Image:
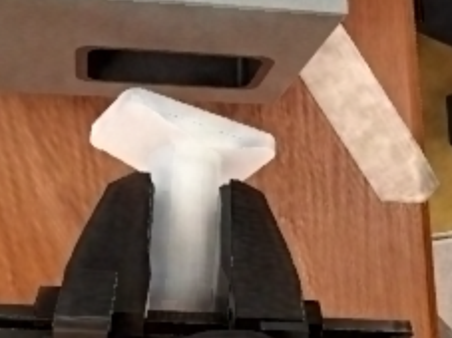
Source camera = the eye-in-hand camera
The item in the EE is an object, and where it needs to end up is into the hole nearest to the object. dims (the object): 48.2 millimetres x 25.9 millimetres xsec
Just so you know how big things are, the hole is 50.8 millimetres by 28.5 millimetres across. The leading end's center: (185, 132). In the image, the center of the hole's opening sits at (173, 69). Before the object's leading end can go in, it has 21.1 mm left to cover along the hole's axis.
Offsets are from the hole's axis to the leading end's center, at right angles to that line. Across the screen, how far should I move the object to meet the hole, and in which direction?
4.2 mm to the left
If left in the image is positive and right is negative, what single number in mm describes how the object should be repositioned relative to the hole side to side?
+4.2 mm
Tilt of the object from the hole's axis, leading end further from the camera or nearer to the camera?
further
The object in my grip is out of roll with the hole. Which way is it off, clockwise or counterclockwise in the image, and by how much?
Clockwise, by 23°.
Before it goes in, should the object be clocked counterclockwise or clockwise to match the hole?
counterclockwise
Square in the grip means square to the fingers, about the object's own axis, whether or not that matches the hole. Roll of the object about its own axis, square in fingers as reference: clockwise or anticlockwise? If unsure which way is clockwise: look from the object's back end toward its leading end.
clockwise
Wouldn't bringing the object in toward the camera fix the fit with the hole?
No
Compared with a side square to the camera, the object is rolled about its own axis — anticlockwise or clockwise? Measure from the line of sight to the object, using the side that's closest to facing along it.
clockwise
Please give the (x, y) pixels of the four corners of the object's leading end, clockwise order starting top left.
(130, 82), (281, 136), (231, 174), (86, 128)
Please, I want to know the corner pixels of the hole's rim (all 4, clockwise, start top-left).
(87, 47), (265, 59), (246, 88), (86, 79)
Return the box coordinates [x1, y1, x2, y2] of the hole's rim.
[86, 47, 265, 88]
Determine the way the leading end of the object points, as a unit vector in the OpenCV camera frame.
[-0.03, -0.73, 0.68]
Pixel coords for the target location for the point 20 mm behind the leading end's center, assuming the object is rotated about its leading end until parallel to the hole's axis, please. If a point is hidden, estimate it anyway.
(183, 205)
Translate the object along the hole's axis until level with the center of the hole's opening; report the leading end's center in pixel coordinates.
(187, 62)
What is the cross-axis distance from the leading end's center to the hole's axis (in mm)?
8.2
